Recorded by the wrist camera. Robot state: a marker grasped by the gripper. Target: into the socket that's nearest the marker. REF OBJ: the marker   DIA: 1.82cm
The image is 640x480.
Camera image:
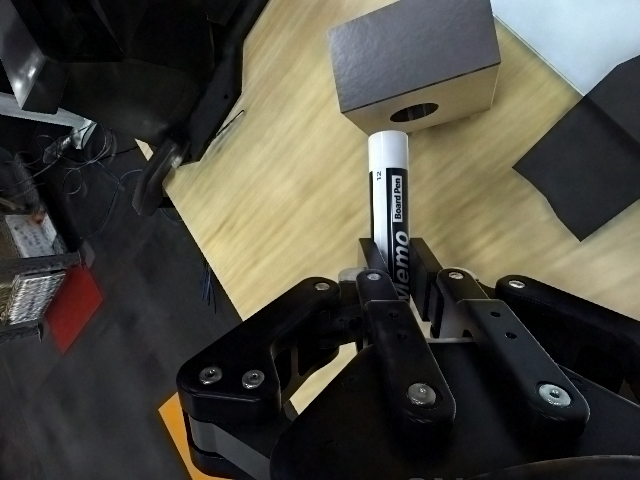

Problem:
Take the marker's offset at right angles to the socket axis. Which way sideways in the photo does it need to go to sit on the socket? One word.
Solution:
right
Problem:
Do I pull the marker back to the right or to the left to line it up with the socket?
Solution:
right
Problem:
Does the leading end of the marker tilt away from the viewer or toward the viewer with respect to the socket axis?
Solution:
away
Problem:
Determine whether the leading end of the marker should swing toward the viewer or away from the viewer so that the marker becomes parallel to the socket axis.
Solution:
toward
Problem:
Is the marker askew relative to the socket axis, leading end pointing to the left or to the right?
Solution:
right
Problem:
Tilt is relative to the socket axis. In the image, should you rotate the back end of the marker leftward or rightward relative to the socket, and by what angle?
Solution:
Rightward, 8.2°
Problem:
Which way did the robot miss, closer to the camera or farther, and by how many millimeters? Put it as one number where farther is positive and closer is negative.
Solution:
-6 mm
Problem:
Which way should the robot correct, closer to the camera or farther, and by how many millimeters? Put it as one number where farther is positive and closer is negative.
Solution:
+6 mm
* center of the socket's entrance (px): (413, 113)
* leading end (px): (387, 137)
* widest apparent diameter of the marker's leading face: 40 px
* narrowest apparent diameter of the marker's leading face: 15 px
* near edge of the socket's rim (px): (413, 105)
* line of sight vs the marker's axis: 68.9°
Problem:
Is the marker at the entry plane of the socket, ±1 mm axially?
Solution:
no
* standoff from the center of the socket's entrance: 10 mm
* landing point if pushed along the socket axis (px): (384, 117)
